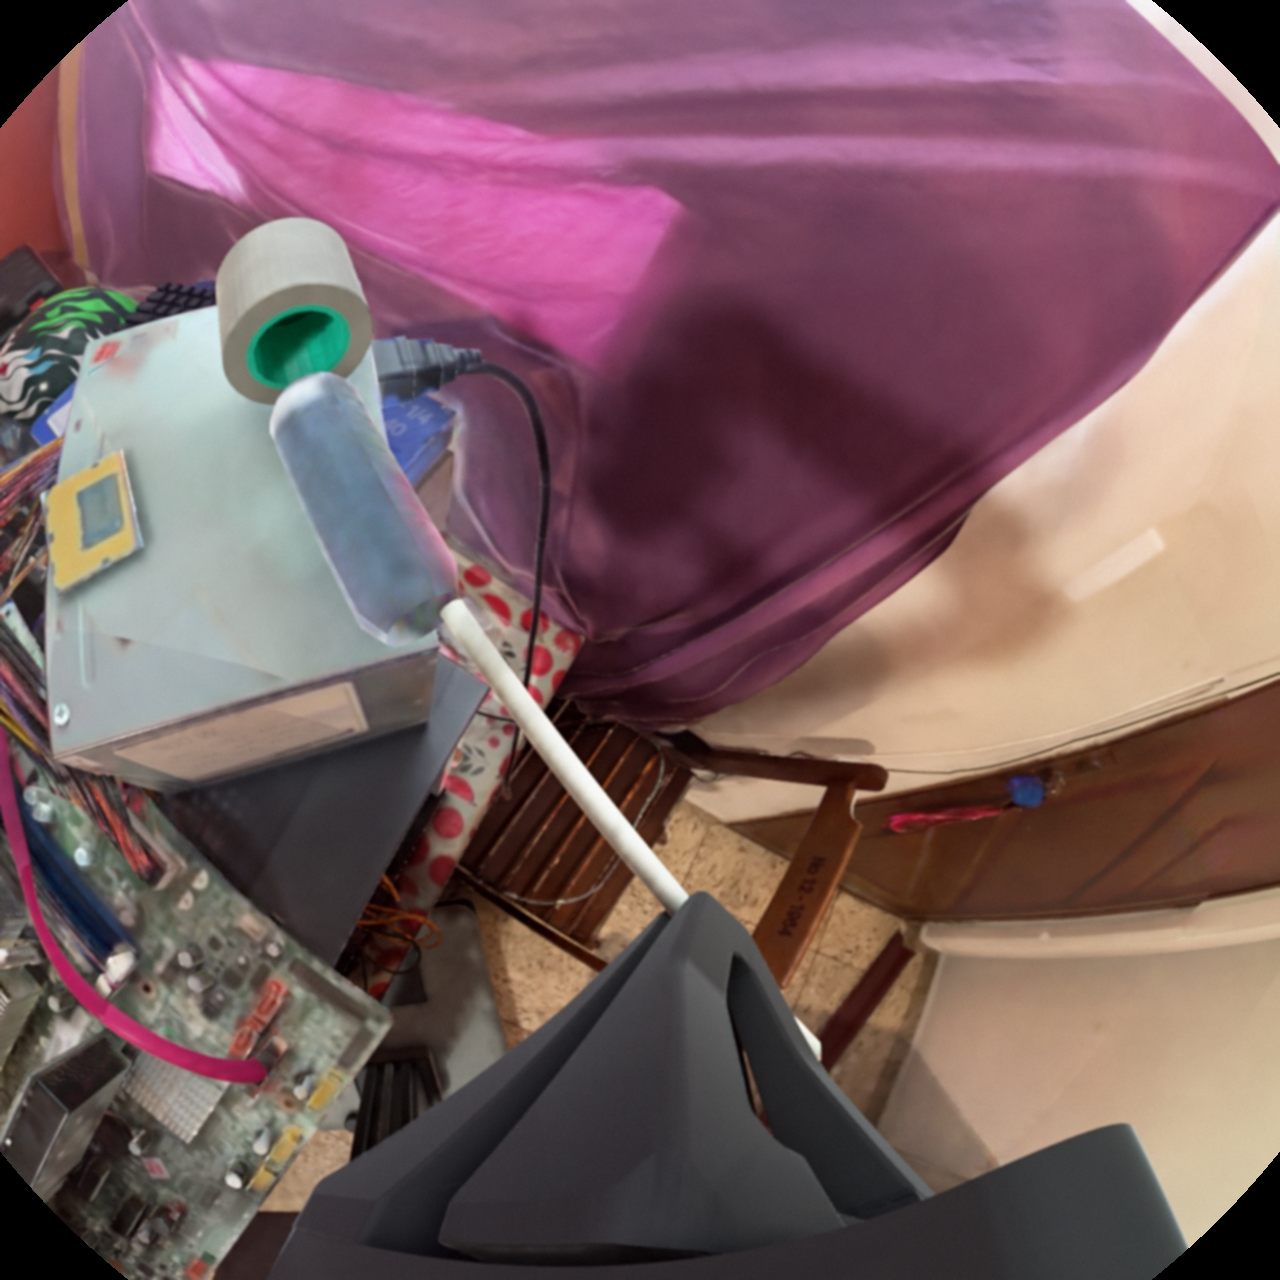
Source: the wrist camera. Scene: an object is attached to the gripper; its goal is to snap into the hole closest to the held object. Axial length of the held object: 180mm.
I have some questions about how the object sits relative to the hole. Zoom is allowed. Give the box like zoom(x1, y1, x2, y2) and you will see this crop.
zoom(180, 230, 680, 730)
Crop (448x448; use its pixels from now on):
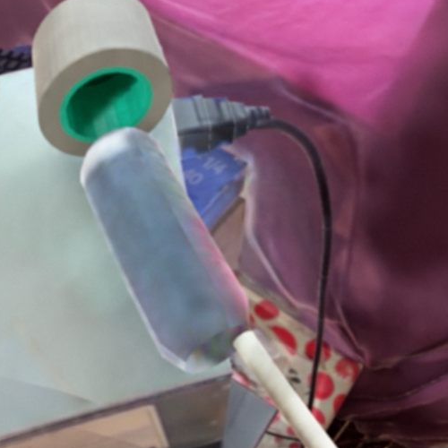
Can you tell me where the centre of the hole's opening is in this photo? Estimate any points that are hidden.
(106, 106)
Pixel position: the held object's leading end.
(114, 153)
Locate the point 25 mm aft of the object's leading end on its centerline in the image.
(148, 217)
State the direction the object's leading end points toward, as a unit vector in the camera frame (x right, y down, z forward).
[-0.59, -0.80, 0.11]
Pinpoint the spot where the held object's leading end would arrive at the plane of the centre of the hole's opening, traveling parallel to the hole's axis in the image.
(106, 119)
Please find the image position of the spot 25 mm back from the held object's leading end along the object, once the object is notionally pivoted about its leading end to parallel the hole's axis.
(135, 224)
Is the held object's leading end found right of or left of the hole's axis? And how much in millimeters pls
0.9 mm left
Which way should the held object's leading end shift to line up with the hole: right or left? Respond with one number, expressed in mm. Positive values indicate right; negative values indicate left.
0.9
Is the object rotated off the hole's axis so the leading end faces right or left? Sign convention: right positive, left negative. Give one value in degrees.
-8
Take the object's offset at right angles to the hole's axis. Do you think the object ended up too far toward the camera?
No
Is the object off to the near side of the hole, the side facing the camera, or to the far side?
far
